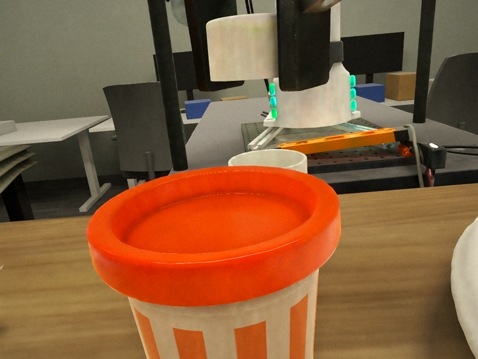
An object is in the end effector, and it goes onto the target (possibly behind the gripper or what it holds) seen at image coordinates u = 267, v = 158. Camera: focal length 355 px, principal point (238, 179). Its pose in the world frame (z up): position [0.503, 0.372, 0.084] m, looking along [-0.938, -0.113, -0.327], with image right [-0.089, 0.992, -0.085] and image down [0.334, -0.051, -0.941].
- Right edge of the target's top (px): (307, 155)
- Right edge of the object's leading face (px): (300, 74)
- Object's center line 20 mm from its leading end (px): (251, 18)
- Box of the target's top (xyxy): [228, 148, 306, 170]
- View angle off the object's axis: 88 degrees
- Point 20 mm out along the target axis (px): (263, 104)
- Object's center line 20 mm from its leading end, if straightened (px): (251, 18)
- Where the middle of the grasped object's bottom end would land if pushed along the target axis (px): (260, 154)
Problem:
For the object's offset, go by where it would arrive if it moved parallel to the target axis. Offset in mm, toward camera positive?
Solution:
-5.9 mm
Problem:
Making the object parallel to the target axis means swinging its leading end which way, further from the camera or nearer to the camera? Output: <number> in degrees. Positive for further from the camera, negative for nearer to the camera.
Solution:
+1
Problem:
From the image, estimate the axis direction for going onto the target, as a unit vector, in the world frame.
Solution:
[0.00, 0.00, -1.00]
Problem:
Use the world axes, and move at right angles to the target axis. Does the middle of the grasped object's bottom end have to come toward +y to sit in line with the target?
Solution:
Yes
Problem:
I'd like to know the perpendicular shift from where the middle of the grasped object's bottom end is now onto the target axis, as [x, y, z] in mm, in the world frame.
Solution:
[5.8, 2.7, 0.0]
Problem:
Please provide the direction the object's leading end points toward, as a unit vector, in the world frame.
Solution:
[0.02, -0.01, -1.00]
